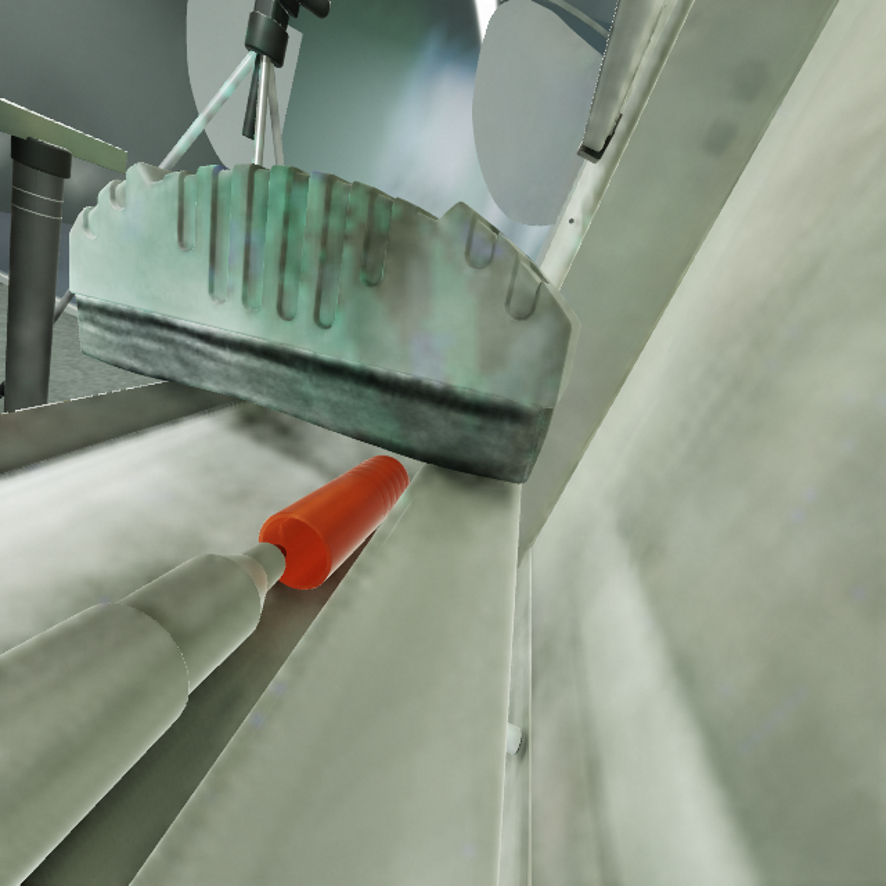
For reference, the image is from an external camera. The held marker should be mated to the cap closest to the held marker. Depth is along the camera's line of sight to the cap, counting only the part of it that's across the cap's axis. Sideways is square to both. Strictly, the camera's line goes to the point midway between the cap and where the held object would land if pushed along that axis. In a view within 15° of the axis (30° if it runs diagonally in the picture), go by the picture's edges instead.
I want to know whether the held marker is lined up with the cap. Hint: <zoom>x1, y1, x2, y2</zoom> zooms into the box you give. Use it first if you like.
<zoom>100, 460, 350, 710</zoom>
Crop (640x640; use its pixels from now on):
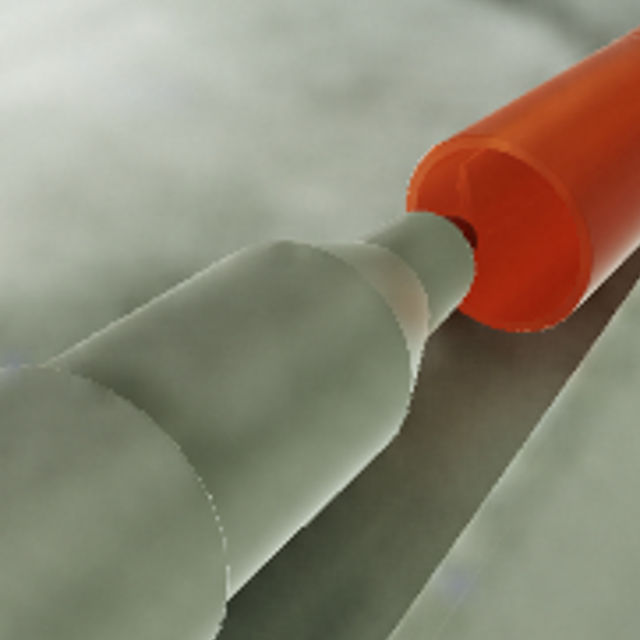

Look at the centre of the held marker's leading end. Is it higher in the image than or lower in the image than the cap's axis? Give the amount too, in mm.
1.6 mm higher

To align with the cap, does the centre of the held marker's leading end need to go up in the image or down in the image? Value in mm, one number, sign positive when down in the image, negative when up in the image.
1.6

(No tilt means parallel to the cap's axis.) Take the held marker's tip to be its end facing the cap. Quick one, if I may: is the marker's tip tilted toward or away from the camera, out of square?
Away

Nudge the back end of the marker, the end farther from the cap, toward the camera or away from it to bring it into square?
Away from it

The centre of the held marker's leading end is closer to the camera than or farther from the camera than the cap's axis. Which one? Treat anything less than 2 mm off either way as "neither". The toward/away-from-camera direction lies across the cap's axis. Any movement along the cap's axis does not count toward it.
neither

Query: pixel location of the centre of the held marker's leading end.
(463, 232)

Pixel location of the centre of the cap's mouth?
(496, 236)

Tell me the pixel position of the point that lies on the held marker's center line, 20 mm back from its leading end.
(247, 396)

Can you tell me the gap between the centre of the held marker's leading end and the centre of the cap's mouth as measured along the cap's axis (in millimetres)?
3.3

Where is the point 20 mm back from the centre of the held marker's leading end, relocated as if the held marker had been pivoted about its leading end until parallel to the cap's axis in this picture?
(224, 409)

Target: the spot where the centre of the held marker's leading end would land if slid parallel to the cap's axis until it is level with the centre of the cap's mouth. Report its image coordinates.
(492, 210)

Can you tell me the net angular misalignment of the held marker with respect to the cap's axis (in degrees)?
6

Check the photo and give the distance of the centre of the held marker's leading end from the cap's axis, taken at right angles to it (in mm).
2.0
